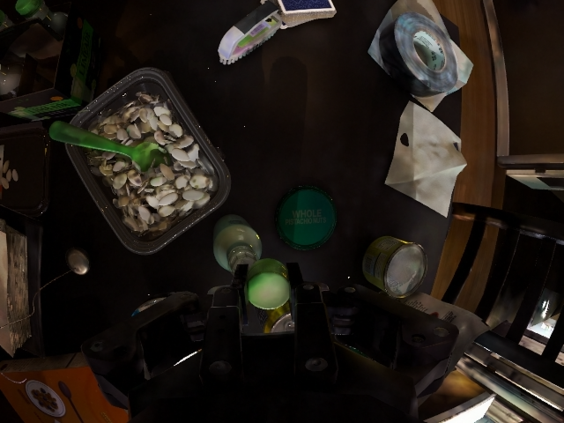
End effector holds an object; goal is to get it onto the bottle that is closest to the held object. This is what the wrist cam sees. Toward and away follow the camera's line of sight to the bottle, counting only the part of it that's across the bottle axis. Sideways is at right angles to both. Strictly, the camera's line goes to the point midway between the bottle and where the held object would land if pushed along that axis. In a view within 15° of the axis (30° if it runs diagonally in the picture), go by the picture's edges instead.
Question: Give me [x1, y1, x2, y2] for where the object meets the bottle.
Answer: [200, 210, 300, 310]
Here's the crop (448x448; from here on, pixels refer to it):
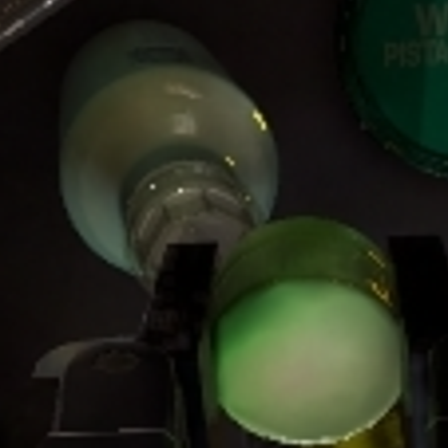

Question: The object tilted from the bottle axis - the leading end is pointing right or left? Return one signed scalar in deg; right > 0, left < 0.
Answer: +12

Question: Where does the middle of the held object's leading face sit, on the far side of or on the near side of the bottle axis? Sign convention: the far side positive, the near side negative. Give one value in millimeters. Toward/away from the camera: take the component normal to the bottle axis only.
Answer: -2.7

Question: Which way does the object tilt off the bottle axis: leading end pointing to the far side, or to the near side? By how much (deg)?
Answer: 2 degrees to the near side
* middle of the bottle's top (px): (207,269)
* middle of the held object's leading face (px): (304,301)
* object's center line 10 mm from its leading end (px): (306,335)
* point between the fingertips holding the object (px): (307,305)
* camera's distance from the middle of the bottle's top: 19.9 cm
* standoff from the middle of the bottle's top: 36.3 mm
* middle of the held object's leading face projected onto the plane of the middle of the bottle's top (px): (260,227)
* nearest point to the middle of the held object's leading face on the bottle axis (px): (240,351)
